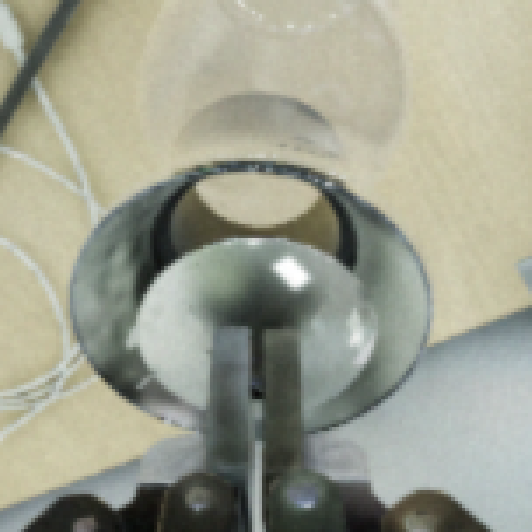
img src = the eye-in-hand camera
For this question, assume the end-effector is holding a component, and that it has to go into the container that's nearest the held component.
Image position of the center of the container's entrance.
(251, 320)
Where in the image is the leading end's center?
(256, 313)
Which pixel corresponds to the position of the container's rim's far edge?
(242, 435)
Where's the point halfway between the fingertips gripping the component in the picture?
(258, 363)
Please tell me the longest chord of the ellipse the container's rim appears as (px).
348 px
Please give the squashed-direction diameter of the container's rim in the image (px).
260 px
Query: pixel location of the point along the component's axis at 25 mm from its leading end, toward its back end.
(257, 395)
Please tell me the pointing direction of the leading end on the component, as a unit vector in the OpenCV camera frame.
[0.01, -0.70, 0.72]
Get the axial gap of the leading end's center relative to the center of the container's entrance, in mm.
2.3 mm
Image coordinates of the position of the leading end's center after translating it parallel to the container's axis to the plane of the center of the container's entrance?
(257, 306)
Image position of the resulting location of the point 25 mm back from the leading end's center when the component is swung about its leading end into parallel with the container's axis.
(249, 397)
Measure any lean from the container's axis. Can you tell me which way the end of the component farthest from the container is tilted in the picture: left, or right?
Right
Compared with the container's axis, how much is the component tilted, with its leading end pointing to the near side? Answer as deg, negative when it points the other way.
-1
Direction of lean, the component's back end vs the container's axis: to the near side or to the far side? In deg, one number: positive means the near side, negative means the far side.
1
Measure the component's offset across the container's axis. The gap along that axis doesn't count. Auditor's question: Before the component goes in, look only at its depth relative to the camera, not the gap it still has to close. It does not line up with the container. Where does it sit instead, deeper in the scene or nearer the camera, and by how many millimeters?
Nearer the camera, 4.3 mm
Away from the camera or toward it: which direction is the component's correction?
Away from the camera.
